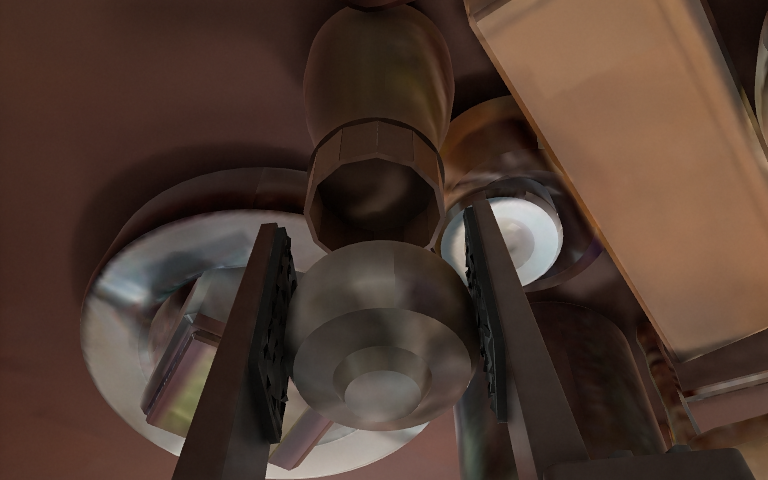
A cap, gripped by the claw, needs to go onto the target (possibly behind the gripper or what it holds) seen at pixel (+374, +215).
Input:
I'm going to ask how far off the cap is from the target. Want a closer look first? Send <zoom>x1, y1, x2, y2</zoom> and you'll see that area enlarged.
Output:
<zoom>160, 60, 570, 470</zoom>
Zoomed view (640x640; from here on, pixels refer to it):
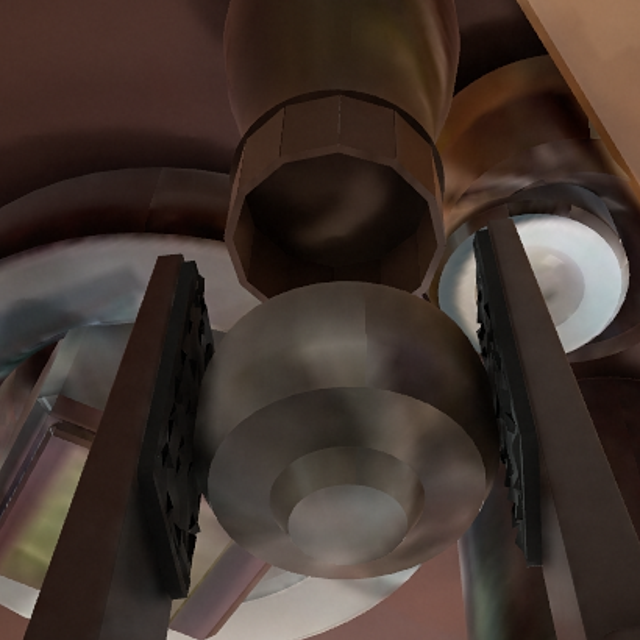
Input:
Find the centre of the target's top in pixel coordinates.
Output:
(335, 242)
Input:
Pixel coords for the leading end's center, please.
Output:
(345, 390)
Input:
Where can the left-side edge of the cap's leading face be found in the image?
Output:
(205, 389)
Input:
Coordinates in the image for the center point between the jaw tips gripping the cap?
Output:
(342, 301)
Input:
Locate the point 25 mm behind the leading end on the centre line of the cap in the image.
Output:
(347, 519)
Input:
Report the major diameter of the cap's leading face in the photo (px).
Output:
277 px
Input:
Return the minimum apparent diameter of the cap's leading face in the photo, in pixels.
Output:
206 px
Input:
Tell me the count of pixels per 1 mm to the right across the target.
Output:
6.0
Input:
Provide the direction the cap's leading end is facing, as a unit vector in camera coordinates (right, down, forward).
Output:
[-0.02, -0.60, 0.80]
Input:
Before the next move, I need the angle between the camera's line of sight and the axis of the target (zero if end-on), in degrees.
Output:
34 deg
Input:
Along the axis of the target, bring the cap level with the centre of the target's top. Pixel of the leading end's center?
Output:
(347, 273)
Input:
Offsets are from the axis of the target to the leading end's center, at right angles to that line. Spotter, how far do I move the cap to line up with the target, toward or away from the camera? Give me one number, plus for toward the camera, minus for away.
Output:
+6.2 mm
